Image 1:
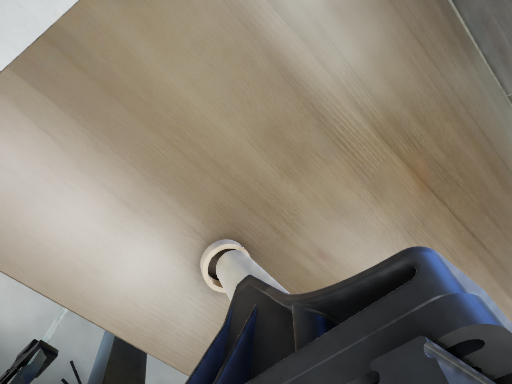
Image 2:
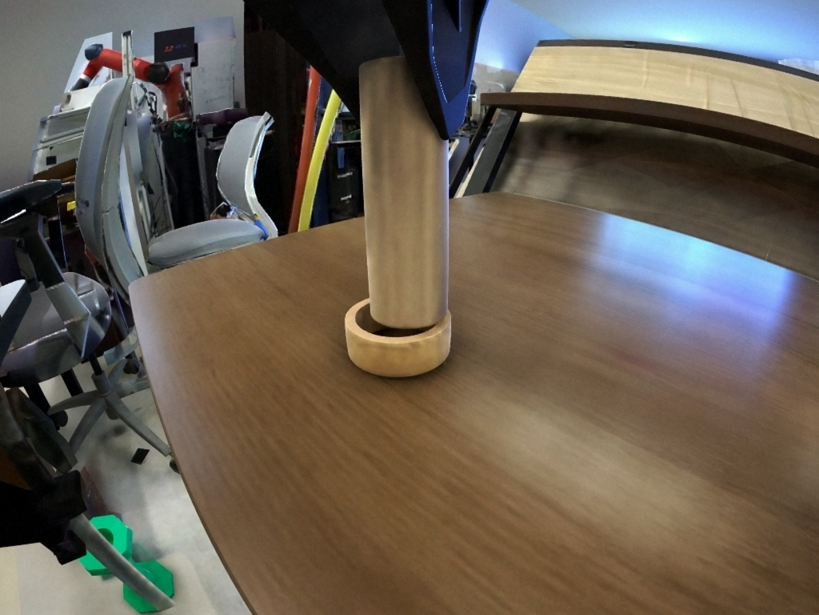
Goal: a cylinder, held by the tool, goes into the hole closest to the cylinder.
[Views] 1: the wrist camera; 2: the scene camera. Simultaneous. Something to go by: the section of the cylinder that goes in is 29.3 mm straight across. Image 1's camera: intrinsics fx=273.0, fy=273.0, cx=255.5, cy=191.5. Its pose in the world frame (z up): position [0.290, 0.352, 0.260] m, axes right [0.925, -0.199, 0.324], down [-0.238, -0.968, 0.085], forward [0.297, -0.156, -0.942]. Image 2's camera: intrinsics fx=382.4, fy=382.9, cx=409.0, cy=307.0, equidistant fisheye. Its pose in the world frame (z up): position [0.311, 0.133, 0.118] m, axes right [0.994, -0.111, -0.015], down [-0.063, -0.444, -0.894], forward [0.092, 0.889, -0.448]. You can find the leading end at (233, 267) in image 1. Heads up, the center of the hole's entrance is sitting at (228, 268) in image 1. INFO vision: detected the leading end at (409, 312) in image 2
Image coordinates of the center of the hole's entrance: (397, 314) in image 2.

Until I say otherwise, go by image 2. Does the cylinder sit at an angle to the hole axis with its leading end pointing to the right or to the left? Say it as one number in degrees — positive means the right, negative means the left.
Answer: 1
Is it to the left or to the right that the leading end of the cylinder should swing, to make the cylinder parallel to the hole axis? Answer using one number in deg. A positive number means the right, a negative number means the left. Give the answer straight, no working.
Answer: -1
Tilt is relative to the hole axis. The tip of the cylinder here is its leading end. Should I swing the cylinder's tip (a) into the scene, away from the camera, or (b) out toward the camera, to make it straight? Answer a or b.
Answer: a
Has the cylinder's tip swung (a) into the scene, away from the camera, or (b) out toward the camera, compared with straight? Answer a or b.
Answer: b
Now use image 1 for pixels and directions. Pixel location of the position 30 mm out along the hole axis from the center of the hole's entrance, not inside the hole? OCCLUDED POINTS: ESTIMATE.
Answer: (237, 283)
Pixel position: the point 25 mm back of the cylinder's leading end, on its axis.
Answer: (241, 278)
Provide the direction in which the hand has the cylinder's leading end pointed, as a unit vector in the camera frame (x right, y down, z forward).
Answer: [-0.31, -0.04, 0.95]
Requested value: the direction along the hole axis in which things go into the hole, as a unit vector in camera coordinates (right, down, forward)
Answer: [-0.32, -0.09, 0.94]
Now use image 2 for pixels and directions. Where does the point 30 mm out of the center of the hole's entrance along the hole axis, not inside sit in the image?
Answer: (395, 239)
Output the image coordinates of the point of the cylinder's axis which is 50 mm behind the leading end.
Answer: (405, 178)
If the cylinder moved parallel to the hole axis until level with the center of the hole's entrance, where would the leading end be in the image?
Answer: (409, 314)
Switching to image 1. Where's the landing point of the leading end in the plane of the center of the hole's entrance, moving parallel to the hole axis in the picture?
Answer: (233, 267)
